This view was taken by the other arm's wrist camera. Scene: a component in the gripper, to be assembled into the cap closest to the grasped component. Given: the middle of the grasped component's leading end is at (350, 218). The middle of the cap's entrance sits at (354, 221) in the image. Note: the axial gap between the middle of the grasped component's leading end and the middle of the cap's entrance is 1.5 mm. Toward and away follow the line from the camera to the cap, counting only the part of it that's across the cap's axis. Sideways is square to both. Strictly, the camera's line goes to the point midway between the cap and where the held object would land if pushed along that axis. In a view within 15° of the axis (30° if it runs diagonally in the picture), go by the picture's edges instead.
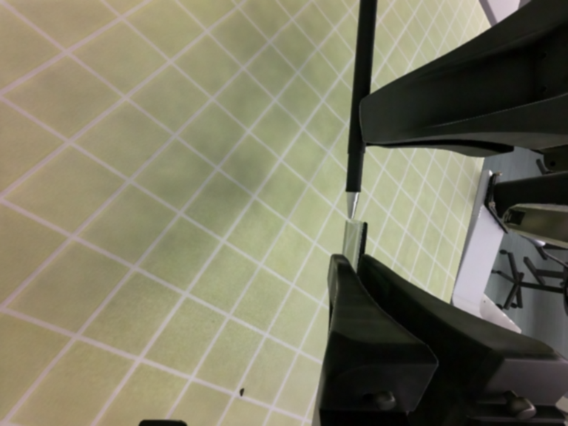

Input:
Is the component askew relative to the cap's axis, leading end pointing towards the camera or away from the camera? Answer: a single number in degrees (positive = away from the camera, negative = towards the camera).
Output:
-4

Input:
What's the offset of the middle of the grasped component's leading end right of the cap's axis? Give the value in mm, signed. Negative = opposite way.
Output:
-2

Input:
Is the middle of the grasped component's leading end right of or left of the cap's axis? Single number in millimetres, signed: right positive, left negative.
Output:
-2

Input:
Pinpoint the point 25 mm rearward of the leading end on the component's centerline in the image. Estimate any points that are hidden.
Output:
(354, 174)

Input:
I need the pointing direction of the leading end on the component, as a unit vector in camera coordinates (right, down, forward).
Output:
[-0.03, 0.99, 0.15]

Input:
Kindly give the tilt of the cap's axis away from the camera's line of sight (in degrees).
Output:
76

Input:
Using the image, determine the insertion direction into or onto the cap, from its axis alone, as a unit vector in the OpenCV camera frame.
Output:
[-0.04, 0.97, 0.22]

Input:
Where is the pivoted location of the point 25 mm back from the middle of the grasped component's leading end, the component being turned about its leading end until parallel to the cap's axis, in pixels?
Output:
(356, 174)

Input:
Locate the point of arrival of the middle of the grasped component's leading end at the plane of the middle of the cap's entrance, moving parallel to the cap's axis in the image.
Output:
(350, 221)

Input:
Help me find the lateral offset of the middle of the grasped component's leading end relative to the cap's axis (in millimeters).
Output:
2
